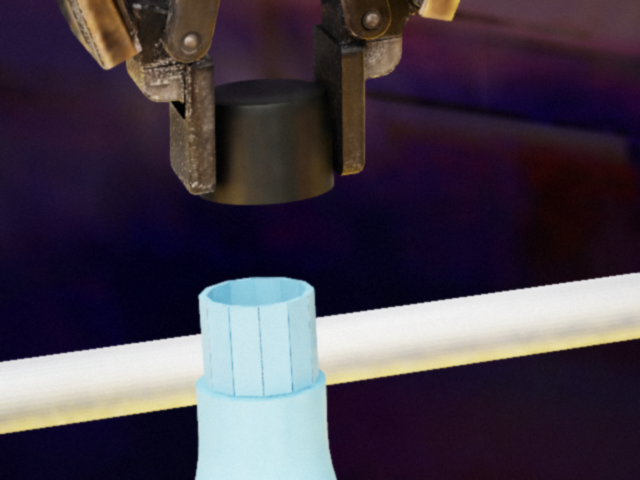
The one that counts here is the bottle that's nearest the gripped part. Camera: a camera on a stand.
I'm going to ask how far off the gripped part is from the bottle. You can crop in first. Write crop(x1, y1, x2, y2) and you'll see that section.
crop(80, 10, 450, 380)
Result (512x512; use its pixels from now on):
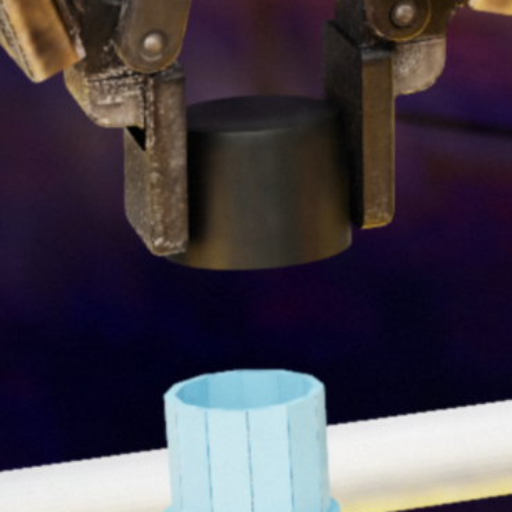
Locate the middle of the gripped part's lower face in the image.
(257, 247)
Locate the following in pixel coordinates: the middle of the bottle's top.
(244, 389)
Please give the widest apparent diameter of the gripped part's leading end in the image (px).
188 px
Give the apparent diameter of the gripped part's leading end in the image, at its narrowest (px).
42 px
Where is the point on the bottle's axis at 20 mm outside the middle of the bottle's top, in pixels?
(238, 292)
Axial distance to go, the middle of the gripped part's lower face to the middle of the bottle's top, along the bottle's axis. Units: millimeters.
28.8 mm
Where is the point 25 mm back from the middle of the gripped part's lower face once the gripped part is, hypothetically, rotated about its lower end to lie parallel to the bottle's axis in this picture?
(250, 123)
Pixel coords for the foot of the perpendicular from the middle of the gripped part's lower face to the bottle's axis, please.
(235, 249)
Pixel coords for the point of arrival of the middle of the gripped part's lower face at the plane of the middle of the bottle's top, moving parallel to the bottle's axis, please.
(265, 387)
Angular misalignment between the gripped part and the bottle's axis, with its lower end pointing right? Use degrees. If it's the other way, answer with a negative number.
1
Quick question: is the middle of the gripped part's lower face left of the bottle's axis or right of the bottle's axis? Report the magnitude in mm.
Right, 4.4 mm
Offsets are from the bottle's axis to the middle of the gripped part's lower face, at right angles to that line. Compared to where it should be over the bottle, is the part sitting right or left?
right
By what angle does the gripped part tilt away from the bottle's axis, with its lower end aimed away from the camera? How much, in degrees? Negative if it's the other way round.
0
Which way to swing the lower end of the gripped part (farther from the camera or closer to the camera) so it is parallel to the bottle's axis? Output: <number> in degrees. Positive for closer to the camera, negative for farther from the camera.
0
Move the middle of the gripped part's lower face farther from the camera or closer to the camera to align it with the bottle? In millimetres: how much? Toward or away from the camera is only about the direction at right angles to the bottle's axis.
Closer, 0.9 mm
